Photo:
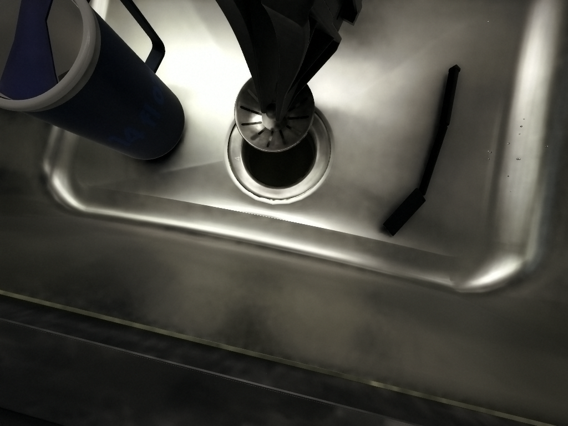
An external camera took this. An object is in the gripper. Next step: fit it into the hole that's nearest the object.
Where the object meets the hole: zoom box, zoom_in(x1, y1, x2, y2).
zoom_in(130, 0, 410, 280)
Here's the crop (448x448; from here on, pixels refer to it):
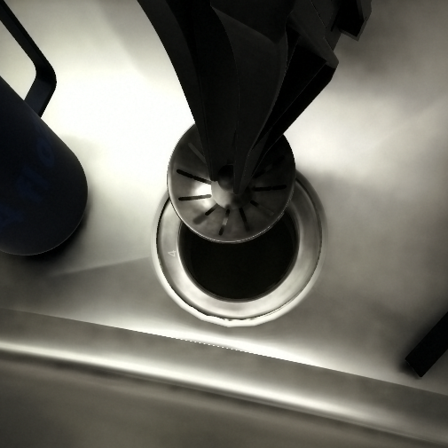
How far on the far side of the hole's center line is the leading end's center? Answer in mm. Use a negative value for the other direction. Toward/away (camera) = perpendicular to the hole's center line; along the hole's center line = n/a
31.8
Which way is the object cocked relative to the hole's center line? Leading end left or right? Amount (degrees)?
3° right
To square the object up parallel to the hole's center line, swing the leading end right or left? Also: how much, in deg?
3° left
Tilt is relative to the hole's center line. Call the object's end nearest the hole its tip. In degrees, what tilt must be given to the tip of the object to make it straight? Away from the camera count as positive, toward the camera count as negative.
-3°
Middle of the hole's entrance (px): [237, 237]
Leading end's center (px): [233, 188]
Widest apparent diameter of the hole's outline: 172 px
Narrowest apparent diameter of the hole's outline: 167 px
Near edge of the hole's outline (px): [256, 321]
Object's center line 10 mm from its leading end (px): [231, 181]
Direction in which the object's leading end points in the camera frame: [0.10, -0.04, 0.99]
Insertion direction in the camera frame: [0.06, 0.02, 1.00]
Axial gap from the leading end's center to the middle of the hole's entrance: 5.8 mm
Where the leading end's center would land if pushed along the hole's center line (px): [234, 192]
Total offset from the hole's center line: 32.1 mm
